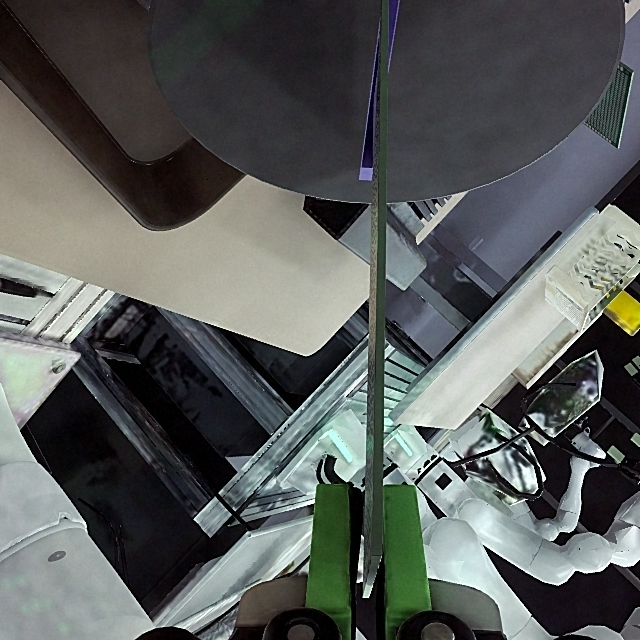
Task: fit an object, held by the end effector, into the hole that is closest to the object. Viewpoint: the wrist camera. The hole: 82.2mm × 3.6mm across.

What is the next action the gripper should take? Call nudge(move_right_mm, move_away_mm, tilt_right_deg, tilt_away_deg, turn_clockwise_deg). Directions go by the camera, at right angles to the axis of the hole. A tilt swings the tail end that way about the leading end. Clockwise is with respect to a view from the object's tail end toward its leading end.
nudge(0.1, 3.1, 0, 2, 4)
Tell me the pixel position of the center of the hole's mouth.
(379, 80)
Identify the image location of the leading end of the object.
(378, 107)
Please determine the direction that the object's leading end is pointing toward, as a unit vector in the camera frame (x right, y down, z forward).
[0.05, -0.91, 0.42]
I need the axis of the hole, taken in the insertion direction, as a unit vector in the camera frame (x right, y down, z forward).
[0.04, -0.92, 0.40]
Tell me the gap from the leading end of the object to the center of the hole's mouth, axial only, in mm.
11.7 mm
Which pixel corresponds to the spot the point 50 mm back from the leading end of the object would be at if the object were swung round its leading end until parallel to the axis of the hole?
(376, 273)
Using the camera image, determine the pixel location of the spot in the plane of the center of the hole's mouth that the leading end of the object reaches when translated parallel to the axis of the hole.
(379, 72)
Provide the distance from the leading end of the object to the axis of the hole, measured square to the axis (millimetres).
3.1 mm
